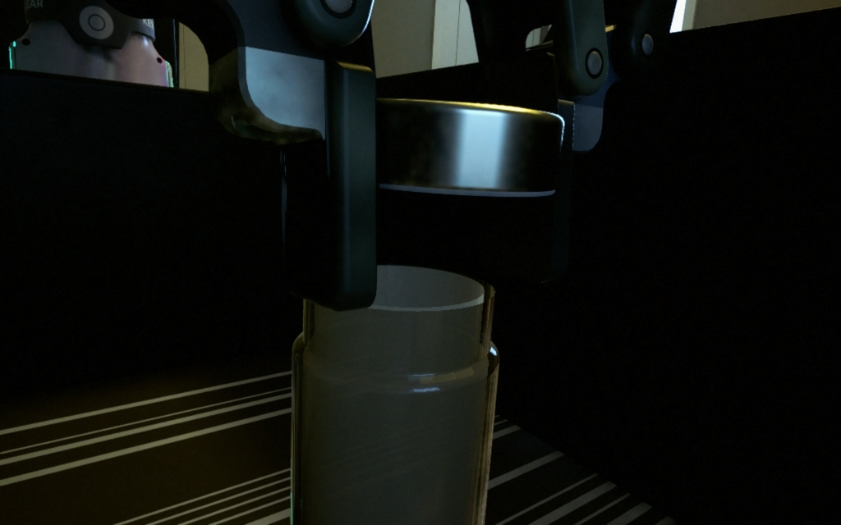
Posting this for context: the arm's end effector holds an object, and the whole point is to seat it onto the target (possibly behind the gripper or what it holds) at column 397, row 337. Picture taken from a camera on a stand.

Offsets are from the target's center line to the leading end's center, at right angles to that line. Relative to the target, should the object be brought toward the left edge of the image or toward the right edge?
It should be brought toward the left edge.
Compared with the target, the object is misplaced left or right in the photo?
Right
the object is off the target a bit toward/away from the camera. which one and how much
toward, 4 mm
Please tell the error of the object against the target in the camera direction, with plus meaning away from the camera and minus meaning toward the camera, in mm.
-4 mm
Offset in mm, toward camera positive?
4 mm
